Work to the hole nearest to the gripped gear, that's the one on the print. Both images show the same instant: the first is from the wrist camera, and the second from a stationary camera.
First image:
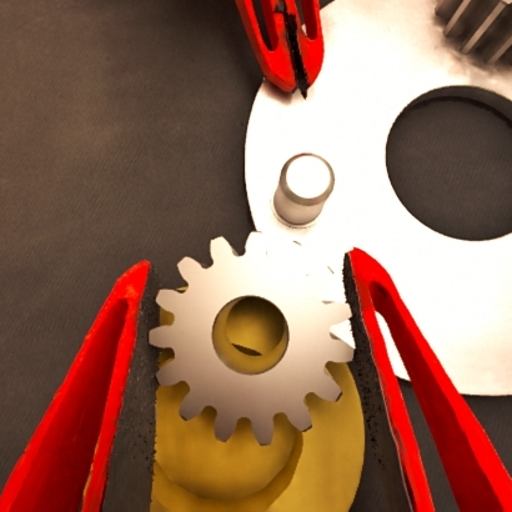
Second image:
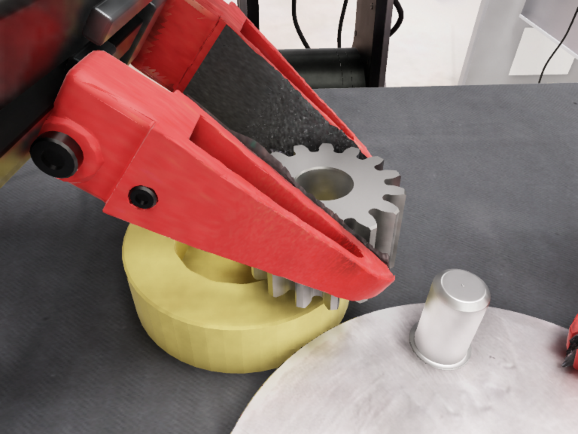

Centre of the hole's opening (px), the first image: x=217, y=430
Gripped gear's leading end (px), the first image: x=255, y=325
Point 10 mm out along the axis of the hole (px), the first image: x=214, y=440
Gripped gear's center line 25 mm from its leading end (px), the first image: x=250, y=334
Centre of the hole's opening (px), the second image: x=242, y=232
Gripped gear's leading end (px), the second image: x=320, y=255
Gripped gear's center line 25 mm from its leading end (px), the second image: x=323, y=185
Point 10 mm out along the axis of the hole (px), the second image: x=240, y=208
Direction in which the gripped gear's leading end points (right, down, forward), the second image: [0.01, 0.79, 0.62]
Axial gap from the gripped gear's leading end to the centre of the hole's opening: 3.3 mm
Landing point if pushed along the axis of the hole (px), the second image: x=319, y=263
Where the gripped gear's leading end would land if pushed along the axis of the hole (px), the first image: x=255, y=325
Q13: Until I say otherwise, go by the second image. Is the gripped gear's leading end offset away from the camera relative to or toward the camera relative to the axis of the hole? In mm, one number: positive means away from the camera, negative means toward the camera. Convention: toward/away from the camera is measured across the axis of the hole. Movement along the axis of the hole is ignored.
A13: -13.0
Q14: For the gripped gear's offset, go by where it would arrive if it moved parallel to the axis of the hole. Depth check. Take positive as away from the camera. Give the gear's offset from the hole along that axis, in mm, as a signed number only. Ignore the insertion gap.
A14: -13.0
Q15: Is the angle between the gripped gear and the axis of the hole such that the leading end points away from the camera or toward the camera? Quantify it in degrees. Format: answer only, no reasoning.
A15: Toward, 3°
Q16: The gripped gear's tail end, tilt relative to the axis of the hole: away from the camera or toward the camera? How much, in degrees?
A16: Away, 3°
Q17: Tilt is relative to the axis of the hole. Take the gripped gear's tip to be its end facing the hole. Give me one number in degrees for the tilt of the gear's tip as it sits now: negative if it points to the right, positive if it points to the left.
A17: -2°
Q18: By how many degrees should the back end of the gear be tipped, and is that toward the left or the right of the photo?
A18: 2°, toward the right.
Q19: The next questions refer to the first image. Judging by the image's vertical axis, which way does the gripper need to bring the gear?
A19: Down
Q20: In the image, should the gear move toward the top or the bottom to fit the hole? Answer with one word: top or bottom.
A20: bottom
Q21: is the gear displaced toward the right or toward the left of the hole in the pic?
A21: toward the right
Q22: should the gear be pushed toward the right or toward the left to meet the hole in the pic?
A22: toward the left
